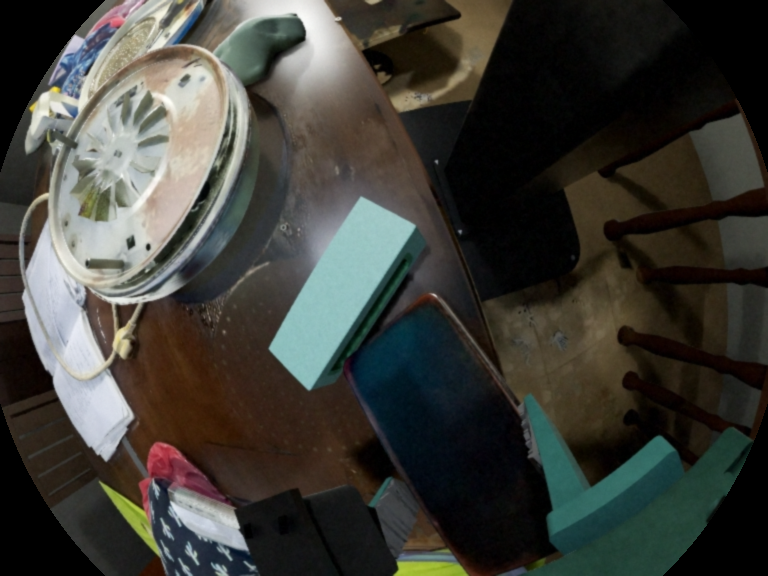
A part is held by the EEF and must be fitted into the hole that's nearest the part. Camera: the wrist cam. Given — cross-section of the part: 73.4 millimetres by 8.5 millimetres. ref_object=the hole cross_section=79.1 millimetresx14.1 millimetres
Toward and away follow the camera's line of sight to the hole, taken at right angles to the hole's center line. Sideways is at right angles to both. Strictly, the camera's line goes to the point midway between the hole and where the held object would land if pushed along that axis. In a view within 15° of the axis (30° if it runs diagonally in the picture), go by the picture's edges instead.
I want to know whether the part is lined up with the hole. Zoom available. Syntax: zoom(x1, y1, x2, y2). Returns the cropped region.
zoom(328, 136, 768, 576)
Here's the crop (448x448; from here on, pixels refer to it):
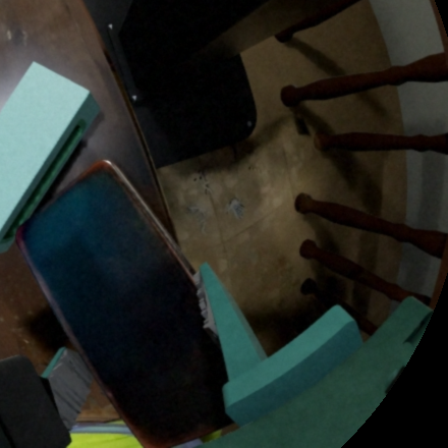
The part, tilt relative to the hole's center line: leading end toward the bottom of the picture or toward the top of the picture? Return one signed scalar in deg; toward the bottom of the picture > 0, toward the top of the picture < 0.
-20
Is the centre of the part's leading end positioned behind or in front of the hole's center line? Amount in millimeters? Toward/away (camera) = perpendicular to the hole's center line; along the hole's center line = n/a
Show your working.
Leading end at (57, 196), hole at (42, 185)
Gap along the axis ≈ 11.5 mm
Pushed straight in, it lands at (41, 184)
Its miss has a component of 1.4 px toward the viewer
Scale that way ≈ 0.6 px/mm
Offset = 1.4 / 0.6 = 2.3 mm
=> in front, 2.3 mm
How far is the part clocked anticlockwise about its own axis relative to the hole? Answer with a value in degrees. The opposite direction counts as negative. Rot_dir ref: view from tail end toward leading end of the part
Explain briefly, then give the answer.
Across its leading end, its midline runs from (17, 229) to (101, 157)
Matched to the hole, that would run from (15, 229) to (103, 158)
So it's rolled about 4° anticlockwise
=> 4
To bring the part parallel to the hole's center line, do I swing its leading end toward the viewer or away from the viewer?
toward
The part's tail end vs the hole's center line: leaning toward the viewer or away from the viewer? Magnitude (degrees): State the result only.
toward, 8 degrees
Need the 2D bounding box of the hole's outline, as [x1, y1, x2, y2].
[1, 123, 83, 239]
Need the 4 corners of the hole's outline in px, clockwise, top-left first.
(77, 123), (83, 129), (13, 236), (1, 239)
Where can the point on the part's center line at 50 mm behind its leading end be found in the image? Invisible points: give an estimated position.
(105, 274)
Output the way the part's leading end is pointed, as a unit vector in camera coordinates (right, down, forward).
[-0.48, -0.72, 0.50]
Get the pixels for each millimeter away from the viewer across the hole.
0.6
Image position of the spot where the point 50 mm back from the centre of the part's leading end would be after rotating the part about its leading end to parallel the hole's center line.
(131, 250)
